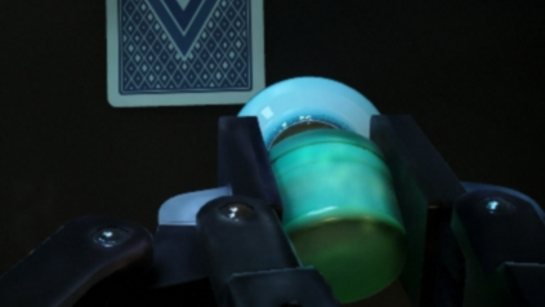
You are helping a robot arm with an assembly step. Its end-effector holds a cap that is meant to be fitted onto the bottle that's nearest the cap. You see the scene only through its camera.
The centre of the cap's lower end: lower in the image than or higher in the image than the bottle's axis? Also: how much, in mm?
0.0 mm
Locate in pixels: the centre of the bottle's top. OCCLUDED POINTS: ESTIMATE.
(315, 174)
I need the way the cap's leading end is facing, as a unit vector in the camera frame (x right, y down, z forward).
[-0.01, -0.63, 0.77]
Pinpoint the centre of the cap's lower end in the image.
(319, 178)
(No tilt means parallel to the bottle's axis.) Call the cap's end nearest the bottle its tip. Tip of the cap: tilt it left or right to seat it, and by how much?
Right by 7°
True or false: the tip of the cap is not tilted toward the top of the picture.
False
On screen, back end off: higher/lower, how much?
Lower, 42°
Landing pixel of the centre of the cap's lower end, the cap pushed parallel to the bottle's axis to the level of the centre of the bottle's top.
(316, 173)
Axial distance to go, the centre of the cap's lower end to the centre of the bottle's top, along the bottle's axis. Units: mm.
Can't tell exactly from nearly end-on: probably 5 to 24 mm. A look from the side would settle it.
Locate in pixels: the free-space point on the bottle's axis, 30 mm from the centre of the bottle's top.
(320, 183)
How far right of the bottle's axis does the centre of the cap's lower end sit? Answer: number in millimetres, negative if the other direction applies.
+0.2
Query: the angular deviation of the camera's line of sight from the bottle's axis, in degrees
3°
